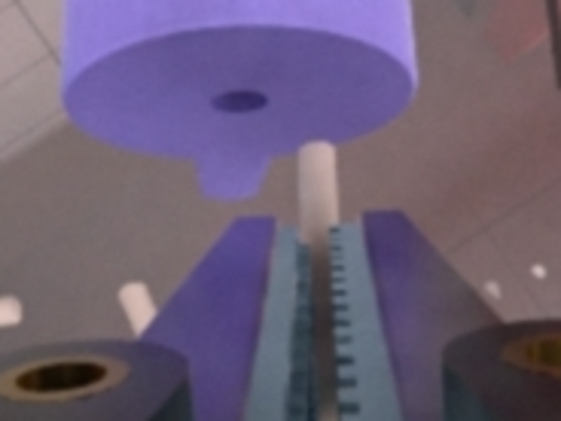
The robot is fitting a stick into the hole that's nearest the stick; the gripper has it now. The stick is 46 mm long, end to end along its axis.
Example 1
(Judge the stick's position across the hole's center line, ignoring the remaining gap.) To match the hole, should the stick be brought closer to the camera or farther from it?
Farther
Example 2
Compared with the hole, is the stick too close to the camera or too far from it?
Too close
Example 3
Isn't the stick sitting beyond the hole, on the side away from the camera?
No
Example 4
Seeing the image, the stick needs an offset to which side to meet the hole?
The left
